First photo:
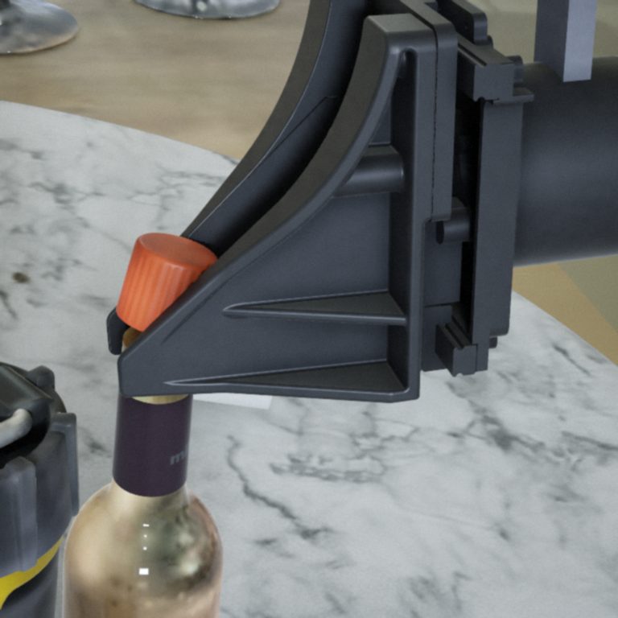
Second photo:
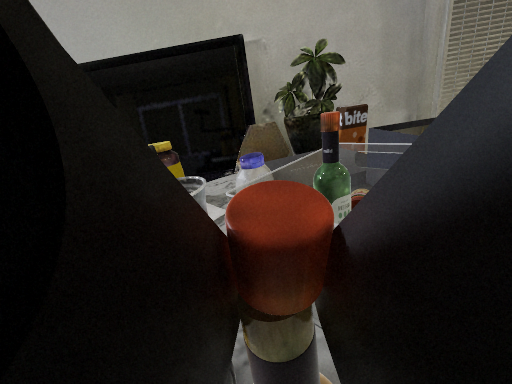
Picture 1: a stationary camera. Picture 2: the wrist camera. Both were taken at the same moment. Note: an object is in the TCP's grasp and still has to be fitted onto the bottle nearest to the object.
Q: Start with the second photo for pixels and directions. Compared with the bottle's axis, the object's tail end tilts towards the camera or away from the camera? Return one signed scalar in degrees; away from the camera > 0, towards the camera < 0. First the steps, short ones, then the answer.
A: If it were straight, the object would be seen about 49° from end-on
It's seen about 37° from end-on
Its tail end leans 49 - 37 = 12° towards the camera, so its leading end points away from the camera
Final answer: -12
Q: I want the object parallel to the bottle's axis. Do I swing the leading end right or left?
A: right
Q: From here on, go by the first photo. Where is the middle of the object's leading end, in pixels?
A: (157, 320)
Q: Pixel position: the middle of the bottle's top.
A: (159, 339)
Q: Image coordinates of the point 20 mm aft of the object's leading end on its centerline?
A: (176, 254)
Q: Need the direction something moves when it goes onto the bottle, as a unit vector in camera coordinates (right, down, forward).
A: [-0.12, 0.86, 0.50]
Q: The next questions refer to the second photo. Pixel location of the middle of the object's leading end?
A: (278, 271)
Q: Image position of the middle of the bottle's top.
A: (272, 288)
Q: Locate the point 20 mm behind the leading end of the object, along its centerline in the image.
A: (278, 213)
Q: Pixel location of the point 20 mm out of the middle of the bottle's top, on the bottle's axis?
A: (261, 224)
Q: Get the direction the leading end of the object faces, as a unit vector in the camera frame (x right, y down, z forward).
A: [0.05, 0.83, 0.56]
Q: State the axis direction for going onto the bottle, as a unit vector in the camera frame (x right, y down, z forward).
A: [0.15, 0.92, 0.36]
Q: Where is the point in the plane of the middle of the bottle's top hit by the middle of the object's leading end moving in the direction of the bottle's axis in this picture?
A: (280, 285)
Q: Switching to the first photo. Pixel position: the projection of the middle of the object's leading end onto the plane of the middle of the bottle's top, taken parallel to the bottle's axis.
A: (156, 335)
